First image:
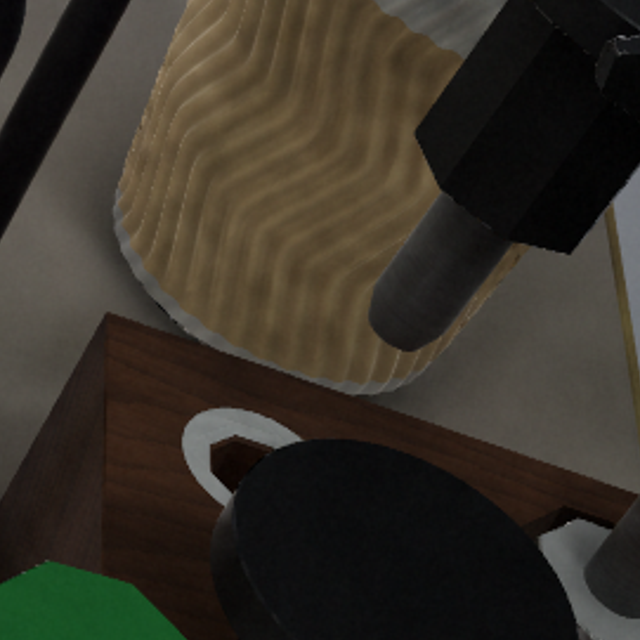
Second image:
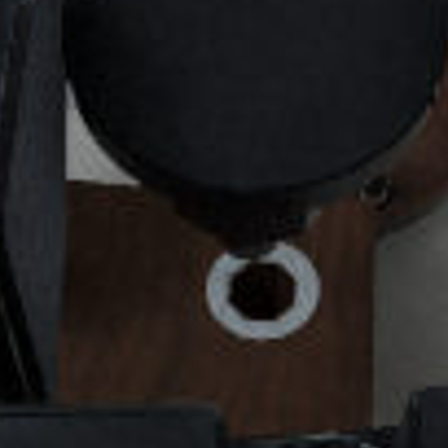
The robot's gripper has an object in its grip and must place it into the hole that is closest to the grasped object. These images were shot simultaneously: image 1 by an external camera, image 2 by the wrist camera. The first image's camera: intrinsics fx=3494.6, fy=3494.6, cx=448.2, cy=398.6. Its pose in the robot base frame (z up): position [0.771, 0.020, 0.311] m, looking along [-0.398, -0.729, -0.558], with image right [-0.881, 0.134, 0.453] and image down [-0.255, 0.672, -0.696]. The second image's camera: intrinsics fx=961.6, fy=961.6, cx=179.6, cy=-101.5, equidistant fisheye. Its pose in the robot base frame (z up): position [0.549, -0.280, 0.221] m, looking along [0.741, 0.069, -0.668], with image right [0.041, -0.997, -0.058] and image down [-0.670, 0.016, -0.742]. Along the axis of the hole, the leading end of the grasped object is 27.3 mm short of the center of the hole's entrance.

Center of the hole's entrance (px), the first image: (258, 468)
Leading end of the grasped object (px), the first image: (394, 330)
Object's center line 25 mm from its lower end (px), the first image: (508, 175)
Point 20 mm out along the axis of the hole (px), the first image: (331, 350)
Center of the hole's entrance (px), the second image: (262, 288)
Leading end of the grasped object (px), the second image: (248, 239)
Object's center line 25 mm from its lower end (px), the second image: (251, 164)
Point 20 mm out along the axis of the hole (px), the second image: (264, 237)
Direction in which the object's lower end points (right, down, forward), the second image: [0.05, 0.69, 0.72]
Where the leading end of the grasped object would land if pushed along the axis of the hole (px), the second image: (248, 309)
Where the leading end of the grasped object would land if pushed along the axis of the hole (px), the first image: (292, 491)

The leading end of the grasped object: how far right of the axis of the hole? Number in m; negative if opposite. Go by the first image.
+0.0049

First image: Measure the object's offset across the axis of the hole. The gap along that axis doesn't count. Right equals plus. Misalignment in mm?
4.9 mm

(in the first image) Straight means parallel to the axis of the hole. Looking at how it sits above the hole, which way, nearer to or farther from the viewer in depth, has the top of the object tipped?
Away from the viewer

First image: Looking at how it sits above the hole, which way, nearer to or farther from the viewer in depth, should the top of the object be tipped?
Toward the viewer

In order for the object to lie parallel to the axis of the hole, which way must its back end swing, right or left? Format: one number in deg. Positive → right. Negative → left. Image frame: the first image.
-4

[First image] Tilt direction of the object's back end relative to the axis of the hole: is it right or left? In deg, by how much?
Right, 4°

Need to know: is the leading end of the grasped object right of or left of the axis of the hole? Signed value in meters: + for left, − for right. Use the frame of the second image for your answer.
+0.0025

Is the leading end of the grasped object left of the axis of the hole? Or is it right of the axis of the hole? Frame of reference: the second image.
Left
